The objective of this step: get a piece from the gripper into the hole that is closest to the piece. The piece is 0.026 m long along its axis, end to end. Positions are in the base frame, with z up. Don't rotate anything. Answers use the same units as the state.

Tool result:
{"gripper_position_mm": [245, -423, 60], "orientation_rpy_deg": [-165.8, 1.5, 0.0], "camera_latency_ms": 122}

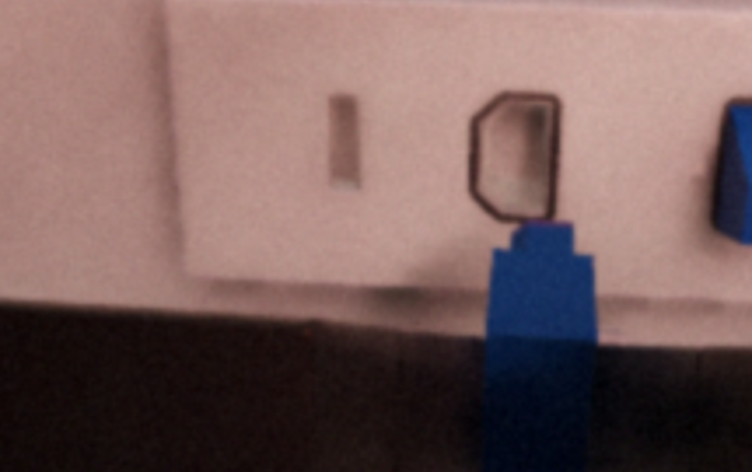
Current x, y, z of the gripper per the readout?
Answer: [245, -423, 60]
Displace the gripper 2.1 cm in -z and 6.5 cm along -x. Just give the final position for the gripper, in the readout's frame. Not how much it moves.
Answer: [180, -423, 39]
